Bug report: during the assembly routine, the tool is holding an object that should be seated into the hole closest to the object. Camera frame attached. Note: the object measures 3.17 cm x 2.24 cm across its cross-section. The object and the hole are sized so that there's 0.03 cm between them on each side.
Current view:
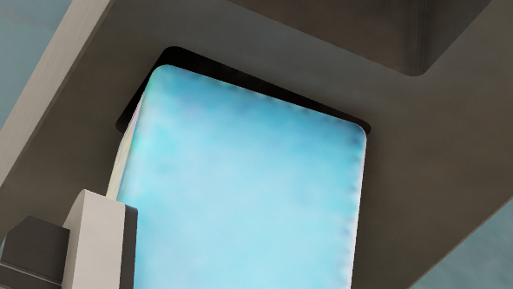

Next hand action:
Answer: Turn the object 6° clockwise, as seen from its rear end. Then slide it straight in.
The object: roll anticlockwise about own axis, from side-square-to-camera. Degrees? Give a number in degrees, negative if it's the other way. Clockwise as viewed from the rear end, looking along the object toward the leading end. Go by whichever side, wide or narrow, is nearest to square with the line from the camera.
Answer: -11
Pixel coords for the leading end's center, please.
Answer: x=242, y=131
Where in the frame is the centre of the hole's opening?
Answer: x=241, y=127
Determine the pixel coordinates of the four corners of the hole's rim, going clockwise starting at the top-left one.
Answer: x=169, y=42, x=376, y=125, x=305, y=202, x=111, y=129
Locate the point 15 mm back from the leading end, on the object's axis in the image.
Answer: x=225, y=220
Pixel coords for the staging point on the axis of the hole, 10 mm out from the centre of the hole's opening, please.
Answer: x=231, y=183
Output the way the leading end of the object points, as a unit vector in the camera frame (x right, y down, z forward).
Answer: [0.11, -0.73, 0.68]
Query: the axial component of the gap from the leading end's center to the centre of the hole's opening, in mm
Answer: 0.9
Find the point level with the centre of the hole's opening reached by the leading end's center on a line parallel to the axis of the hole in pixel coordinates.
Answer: x=243, y=126
